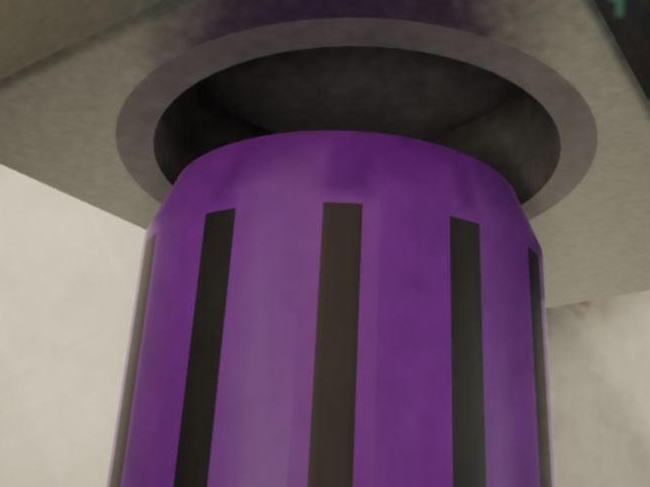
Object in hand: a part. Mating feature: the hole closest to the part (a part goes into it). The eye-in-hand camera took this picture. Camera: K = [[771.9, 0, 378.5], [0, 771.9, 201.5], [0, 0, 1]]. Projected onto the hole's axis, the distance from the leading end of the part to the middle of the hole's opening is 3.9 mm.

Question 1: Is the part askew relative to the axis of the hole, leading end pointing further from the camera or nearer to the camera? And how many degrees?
3 degrees nearer
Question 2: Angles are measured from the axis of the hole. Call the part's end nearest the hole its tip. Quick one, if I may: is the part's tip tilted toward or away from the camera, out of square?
Toward
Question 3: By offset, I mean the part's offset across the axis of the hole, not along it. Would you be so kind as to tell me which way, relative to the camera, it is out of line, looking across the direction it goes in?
Away from the camera
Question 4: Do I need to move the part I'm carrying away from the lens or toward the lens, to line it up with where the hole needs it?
I need to move it toward the lens.
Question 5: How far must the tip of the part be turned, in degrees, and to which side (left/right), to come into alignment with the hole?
2 degrees, left
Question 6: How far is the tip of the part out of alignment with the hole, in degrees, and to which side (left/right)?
2 degrees, right
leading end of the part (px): (346, 207)
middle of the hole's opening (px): (358, 168)
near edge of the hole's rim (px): (361, 46)
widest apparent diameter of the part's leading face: 348 px
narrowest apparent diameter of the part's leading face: 133 px
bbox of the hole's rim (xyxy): [153, 46, 558, 244]
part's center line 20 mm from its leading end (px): (340, 352)
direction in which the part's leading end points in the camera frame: [0.02, -0.92, 0.38]
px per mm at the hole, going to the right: 7.4
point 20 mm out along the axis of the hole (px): (357, 310)
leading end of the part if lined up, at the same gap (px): (358, 194)
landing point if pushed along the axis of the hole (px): (347, 182)
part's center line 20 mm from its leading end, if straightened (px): (344, 350)
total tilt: 4 degrees
